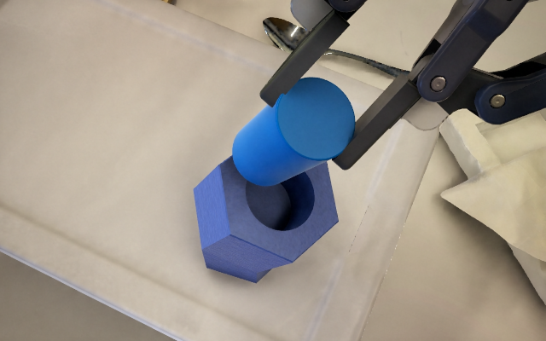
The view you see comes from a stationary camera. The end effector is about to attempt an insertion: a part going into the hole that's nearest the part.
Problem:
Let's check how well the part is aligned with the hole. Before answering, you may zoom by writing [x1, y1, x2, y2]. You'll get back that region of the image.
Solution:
[150, 60, 390, 300]
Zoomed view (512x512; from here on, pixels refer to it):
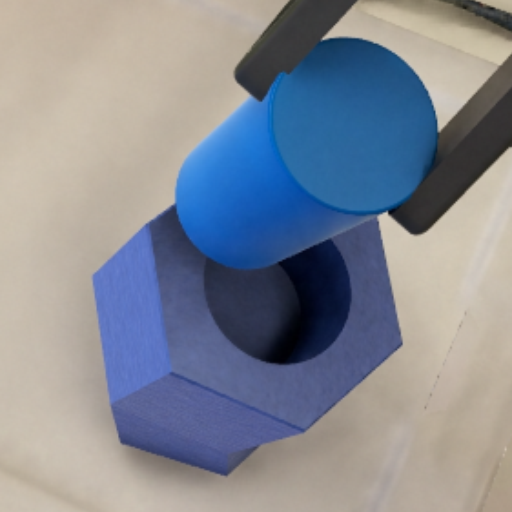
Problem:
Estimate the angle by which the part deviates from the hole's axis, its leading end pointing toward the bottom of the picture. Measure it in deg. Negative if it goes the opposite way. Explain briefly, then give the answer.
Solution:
Leading end at [243, 199]
50 mm back along its center line: [334, 138]
If it were straight, that would be at [349, 113]
The difference has a component of 26.7 px toward the bottom of the picture
At about 5.57 px/mm, that's 26.7 / 5.57 = 4.8 mm
Its back end leans asin(4.8 / 50) = 6° that way, so its leading end points toward the top of the picture
Answer: -6
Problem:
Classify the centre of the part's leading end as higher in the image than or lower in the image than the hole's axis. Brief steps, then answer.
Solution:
Leading end at [243, 199], hole at [279, 285]
Gap along the axis ≈ 11.3 mm
Pushed straight in, it lands at [225, 214]
Its miss has a component of 65.0 px toward the top of the picture
Scale that way ≈ 4.47 px/mm
Offset = 65.0 / 4.47 = 14.5 mm
Answer: higher
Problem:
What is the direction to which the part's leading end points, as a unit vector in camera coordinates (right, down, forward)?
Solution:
[-0.32, 0.17, 0.93]
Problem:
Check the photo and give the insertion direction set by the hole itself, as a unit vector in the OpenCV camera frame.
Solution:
[-0.37, 0.26, 0.89]
